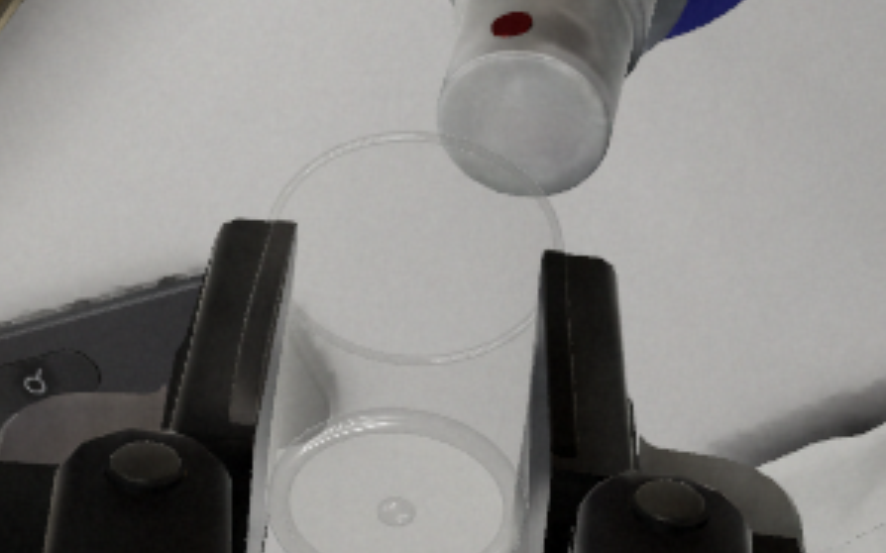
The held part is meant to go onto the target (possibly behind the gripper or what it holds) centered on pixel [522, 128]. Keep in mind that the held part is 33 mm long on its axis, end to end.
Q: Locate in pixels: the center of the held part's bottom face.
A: (414, 249)
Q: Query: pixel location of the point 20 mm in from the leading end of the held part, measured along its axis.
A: (403, 400)
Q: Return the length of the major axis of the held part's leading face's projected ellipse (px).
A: 299
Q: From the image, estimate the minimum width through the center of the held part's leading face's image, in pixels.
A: 231
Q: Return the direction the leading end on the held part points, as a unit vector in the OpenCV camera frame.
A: [0.04, -0.55, 0.83]
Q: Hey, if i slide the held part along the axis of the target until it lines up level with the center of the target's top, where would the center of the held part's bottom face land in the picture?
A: (449, 134)
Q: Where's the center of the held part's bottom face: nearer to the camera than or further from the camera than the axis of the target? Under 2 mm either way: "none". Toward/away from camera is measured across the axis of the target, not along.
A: further
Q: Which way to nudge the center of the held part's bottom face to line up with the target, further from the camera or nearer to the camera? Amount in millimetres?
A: 3.1 mm nearer
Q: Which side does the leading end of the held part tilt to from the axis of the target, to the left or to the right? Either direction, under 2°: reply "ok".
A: left
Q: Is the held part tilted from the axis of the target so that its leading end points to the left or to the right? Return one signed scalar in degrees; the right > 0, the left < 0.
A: -8.4
